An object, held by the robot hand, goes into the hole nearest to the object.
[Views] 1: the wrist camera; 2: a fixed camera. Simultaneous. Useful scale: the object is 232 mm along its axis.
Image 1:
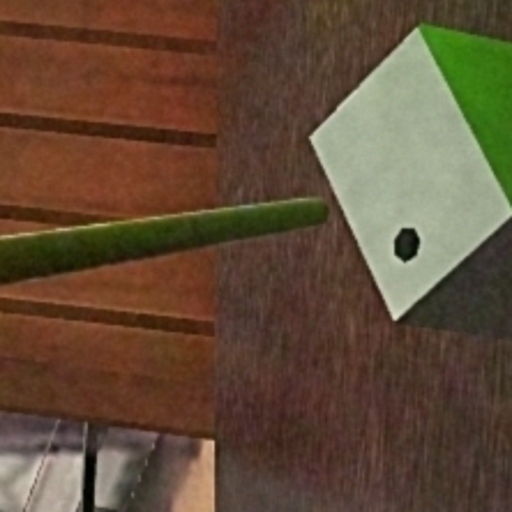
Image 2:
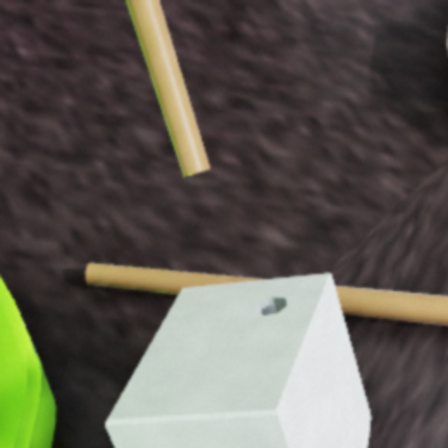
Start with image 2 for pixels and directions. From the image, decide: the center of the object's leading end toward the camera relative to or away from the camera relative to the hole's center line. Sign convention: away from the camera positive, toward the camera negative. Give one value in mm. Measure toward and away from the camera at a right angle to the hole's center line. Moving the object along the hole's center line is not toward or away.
+5.0
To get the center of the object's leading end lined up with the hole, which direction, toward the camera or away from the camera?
toward
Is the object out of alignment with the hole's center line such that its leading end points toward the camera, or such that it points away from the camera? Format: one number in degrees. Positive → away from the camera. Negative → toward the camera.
-24
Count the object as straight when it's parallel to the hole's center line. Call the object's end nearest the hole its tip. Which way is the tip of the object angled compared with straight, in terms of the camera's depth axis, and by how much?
Toward the camera, 24°
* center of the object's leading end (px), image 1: x=315, y=211
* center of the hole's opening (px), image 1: x=406, y=244
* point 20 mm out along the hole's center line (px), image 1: x=305, y=227
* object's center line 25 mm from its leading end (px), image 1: x=229, y=225
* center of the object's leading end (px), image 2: x=197, y=172
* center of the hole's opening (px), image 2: x=271, y=306
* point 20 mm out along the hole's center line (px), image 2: x=237, y=199
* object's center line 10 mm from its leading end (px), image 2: x=178, y=110
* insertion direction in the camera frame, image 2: [0.25, 0.81, 0.53]
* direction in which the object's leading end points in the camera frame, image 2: [0.29, 0.95, 0.14]
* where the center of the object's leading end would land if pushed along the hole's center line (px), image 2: x=240, y=300
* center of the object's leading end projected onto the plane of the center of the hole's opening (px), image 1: x=440, y=232
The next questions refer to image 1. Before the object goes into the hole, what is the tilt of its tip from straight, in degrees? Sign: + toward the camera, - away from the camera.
-22°
